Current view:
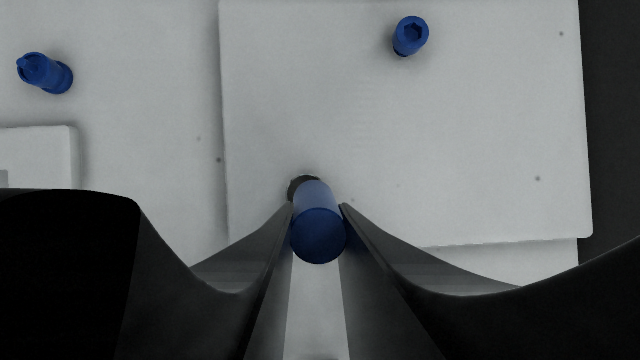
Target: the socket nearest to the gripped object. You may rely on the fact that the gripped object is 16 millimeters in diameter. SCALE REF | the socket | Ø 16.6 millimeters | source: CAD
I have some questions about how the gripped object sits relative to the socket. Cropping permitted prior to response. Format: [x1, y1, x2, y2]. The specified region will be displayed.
[280, 150, 380, 250]
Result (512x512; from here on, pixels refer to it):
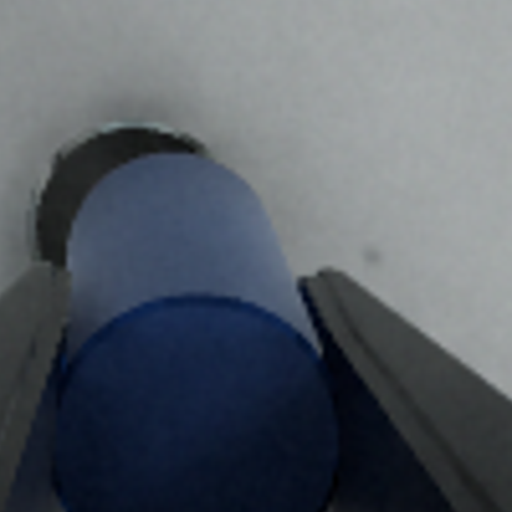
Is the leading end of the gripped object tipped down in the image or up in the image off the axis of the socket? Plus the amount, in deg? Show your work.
Leading end at (172, 253)
30 mm back along its center line: (184, 350)
If it were straight, that would be at (181, 266)
The difference has a component of 84.6 px down in the image
At about 16.11 px/mm, that's 84.6 / 16.11 = 5.3 mm
Its back end leans asin(5.3 / 30) = 10° that way, so its leading end points up in the image
So: Up, 10°
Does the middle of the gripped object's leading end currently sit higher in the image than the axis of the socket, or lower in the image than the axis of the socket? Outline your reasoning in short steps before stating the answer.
Leading end at (172, 253), socket at (134, 227)
Gap along the axis ≈ 4.6 mm
Pushed straight in, it lands at (170, 251)
Its miss has a component of 24.4 px down in the image
Scale that way ≈ 12.63 px/mm
Offset = 24.4 / 12.63 = 1.9 mm
So: Lower
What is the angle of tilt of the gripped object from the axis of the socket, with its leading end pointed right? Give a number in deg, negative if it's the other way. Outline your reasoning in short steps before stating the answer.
Leading end at (172, 253)
30 mm back along its center line: (184, 350)
If it were straight, that would be at (181, 266)
The difference has a component of 3.2 px right
At about 16.08 px/mm, that's 3.2 / 16.08 = 0.2 mm
Its back end leans asin(0.2 / 30) = 0° that way
So: 0
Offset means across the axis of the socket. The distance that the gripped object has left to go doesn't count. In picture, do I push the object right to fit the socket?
No
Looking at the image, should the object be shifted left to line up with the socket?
Yes
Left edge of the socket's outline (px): (27, 227)
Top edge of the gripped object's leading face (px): (172, 150)
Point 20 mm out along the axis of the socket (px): (134, 231)
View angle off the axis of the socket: 1°
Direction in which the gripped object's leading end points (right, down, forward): [-0.04, -0.15, 0.99]
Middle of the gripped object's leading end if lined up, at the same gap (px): (134, 228)
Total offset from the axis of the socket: 3.5 mm
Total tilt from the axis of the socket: 10°
